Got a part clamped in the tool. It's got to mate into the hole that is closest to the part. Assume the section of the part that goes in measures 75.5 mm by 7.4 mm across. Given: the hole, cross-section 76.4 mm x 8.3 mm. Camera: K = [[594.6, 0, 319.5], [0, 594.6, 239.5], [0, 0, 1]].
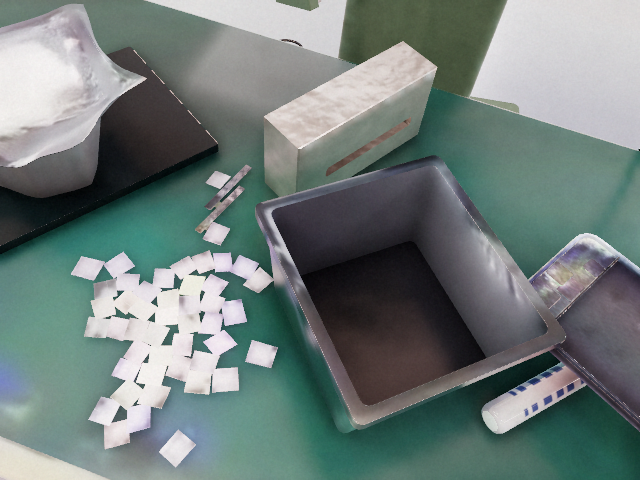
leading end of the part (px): (544, 265)
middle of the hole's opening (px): (370, 145)
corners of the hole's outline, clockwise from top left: (326, 168), (412, 116), (409, 124), (325, 177)
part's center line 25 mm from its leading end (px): (582, 296)
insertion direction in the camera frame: [-0.65, -0.66, 0.38]
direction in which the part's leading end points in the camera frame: [-0.66, -0.64, 0.39]
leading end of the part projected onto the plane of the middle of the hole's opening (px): (378, 124)
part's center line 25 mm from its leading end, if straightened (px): (581, 297)
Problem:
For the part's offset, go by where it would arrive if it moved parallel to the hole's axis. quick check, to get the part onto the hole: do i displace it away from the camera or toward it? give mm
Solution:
away from the camera, 12 mm
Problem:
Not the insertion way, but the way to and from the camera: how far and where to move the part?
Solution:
12 mm farther from the camera
